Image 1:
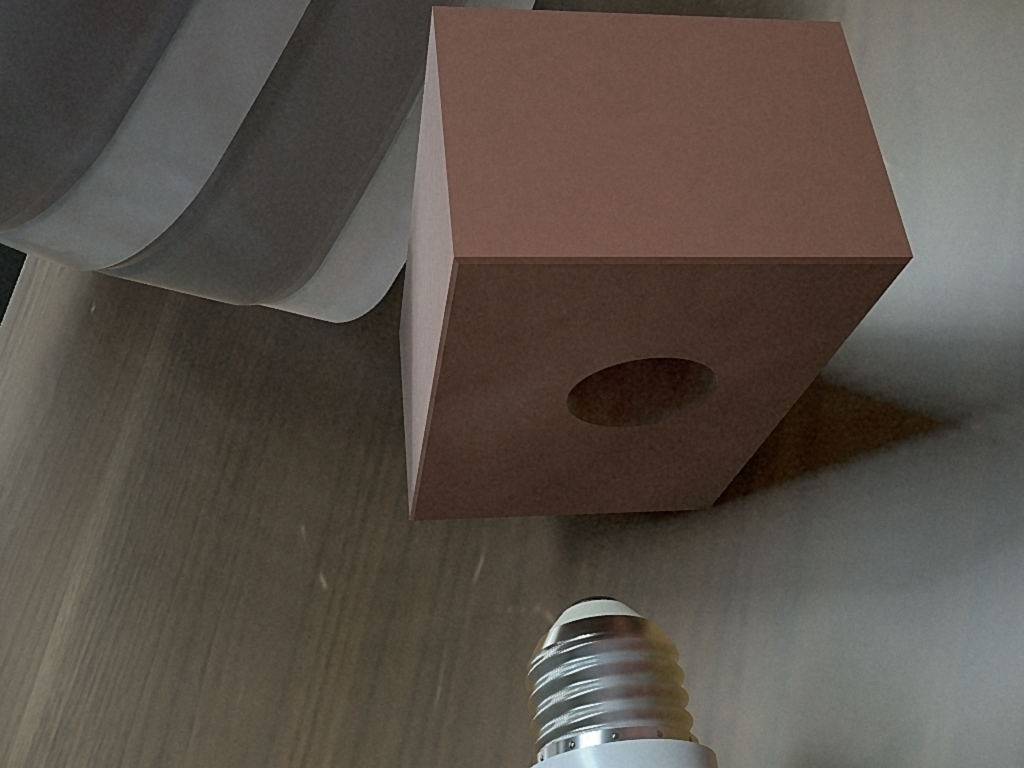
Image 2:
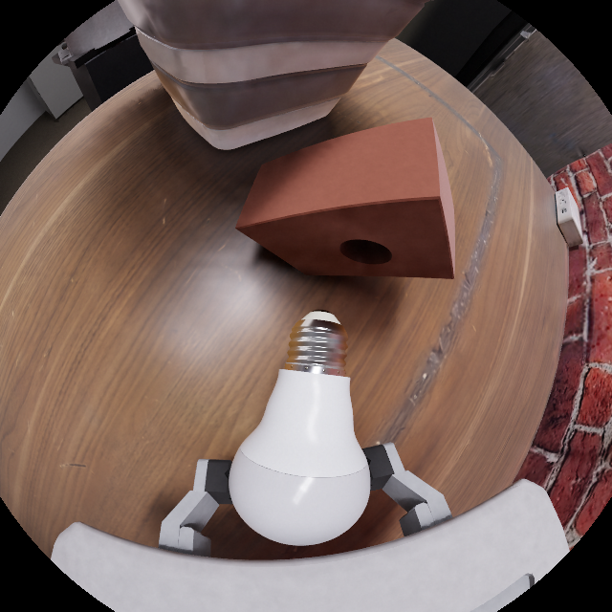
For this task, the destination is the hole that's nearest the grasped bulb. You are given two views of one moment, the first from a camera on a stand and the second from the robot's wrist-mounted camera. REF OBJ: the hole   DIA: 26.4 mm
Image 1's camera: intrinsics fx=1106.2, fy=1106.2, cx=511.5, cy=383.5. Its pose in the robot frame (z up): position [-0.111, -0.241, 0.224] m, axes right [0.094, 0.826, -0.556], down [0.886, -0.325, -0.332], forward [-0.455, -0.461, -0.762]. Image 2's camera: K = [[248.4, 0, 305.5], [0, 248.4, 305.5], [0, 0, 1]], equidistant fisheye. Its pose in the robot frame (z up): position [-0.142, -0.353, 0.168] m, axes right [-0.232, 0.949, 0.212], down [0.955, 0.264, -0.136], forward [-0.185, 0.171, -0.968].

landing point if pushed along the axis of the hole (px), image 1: (569, 421)
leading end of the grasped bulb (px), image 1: (593, 603)
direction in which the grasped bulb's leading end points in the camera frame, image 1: [-0.10, -0.81, 0.58]
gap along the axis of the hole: 34 mm
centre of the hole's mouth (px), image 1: (642, 394)
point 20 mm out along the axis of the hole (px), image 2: (358, 291)
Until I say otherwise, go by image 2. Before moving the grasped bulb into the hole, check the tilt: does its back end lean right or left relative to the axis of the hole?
right
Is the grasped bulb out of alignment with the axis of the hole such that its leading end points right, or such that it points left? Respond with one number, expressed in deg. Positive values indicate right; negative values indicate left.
-6.5
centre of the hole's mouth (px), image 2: (365, 252)
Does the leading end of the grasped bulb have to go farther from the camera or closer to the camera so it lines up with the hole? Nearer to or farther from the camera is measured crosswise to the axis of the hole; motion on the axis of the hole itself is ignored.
farther
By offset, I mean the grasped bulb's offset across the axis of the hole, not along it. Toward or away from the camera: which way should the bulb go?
Away from the camera
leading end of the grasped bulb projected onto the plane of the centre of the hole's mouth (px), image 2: (337, 243)
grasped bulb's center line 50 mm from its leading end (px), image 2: (307, 425)
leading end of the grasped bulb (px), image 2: (322, 310)
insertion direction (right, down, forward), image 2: [0.23, -0.95, 0.19]
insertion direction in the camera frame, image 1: [-0.09, -0.89, 0.45]
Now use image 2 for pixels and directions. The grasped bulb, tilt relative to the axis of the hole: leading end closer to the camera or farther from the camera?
farther
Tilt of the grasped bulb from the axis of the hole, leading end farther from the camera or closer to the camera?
farther
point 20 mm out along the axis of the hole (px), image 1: (659, 501)
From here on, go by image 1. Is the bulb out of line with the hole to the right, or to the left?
left
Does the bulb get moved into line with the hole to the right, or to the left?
right
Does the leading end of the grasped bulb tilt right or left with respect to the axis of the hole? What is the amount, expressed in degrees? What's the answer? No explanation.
left, 1.2°
